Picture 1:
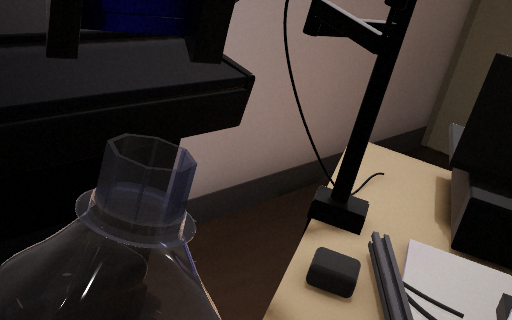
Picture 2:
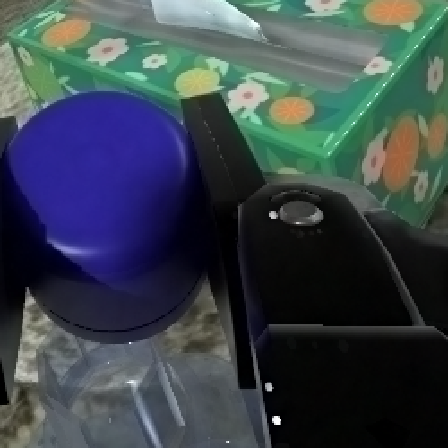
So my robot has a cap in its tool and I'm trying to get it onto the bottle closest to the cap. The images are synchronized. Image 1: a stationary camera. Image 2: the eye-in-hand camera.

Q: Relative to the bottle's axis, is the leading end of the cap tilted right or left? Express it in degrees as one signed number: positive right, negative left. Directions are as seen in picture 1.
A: 11

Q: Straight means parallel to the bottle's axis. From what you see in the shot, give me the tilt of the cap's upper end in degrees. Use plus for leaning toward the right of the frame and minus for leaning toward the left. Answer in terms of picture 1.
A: -11°

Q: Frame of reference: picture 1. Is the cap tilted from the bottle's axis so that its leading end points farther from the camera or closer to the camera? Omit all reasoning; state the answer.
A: Closer

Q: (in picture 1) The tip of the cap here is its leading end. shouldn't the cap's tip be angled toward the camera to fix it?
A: no

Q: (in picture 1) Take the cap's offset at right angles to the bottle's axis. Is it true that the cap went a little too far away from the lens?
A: Yes

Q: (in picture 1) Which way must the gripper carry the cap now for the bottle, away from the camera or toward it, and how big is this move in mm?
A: Toward the camera, 2 mm.

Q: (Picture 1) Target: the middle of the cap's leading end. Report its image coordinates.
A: (133, 32)

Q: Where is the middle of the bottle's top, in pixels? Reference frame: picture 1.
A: (152, 151)

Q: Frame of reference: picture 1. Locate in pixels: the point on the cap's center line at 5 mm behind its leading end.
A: (134, 11)

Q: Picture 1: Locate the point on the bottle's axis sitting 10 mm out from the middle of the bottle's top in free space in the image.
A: (161, 116)

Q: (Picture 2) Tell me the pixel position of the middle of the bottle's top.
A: (96, 356)

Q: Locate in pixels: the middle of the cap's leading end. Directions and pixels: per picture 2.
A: (112, 241)

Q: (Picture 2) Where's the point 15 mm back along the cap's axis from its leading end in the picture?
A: (100, 185)

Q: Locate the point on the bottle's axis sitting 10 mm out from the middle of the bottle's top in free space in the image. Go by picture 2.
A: (79, 317)

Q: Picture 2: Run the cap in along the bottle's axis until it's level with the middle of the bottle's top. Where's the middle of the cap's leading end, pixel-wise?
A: (160, 367)

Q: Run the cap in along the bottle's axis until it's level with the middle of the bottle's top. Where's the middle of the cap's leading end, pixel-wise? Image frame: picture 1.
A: (108, 138)

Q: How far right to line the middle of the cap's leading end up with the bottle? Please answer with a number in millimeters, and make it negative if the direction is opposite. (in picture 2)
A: -10

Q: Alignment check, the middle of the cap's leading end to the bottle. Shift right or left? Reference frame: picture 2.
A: Left

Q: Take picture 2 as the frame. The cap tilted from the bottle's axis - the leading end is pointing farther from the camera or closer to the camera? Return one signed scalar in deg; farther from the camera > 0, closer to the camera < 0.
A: 16

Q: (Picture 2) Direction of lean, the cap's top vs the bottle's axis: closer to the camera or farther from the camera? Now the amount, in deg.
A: 16° closer
